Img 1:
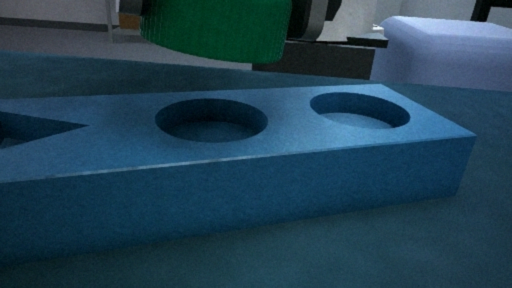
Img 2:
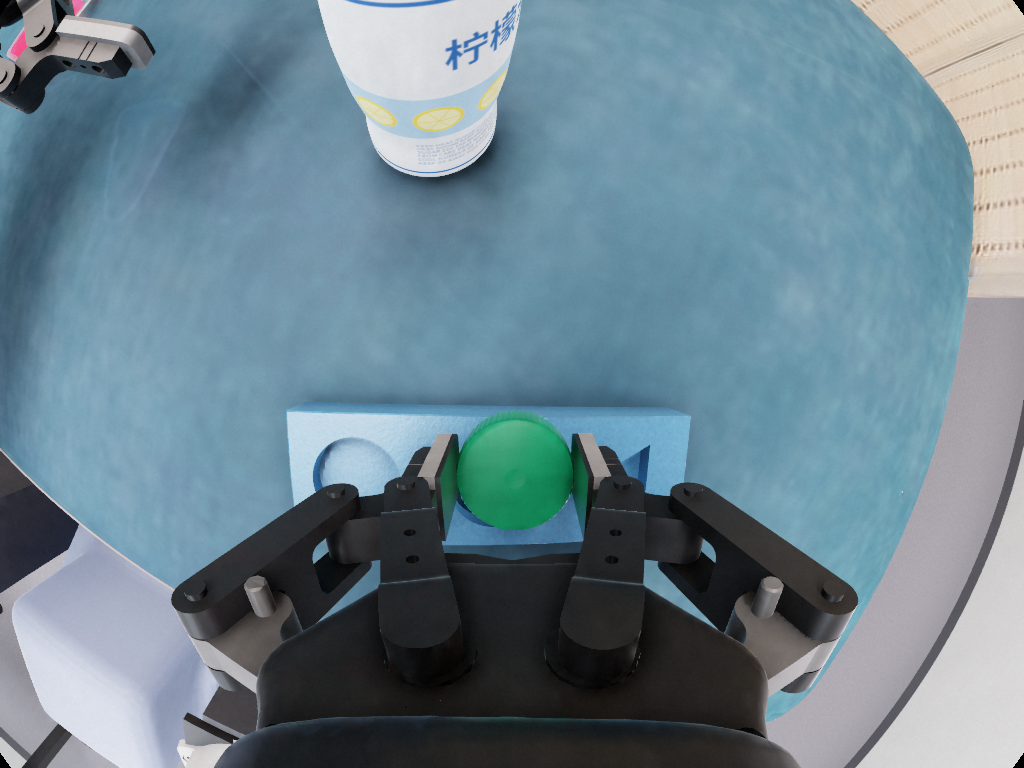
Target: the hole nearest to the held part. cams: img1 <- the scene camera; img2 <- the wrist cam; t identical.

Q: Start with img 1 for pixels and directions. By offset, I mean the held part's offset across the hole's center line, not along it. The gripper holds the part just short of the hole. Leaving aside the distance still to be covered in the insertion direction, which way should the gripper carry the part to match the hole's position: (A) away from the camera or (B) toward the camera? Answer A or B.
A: A
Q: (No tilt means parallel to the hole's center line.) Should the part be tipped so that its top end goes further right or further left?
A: left
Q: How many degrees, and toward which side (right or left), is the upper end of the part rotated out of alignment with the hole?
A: 7° to the right
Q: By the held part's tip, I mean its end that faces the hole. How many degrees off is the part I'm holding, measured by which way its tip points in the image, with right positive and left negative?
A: -7°
